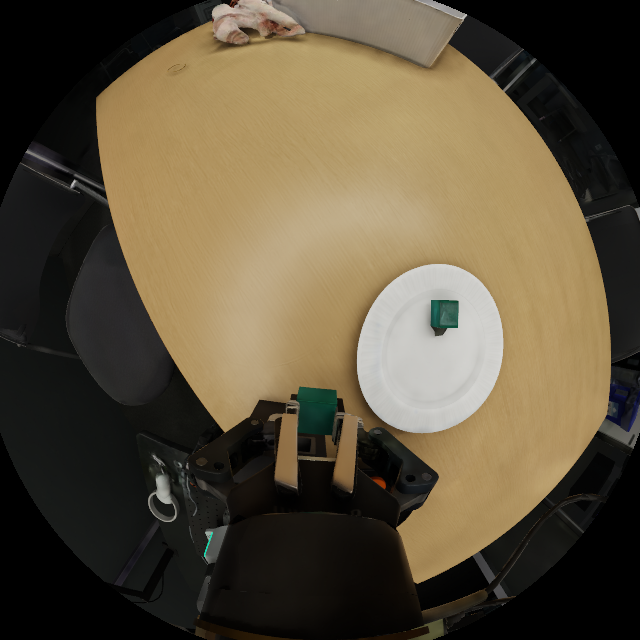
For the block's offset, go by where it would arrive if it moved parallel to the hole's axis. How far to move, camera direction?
3.7 mm away from the camera.
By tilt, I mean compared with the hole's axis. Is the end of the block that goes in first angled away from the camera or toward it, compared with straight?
away
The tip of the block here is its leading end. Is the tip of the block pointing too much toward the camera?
No
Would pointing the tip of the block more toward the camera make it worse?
No
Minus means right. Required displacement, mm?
16.9 mm
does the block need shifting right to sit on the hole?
no
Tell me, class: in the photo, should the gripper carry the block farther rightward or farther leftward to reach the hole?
It should carry it farther leftward.
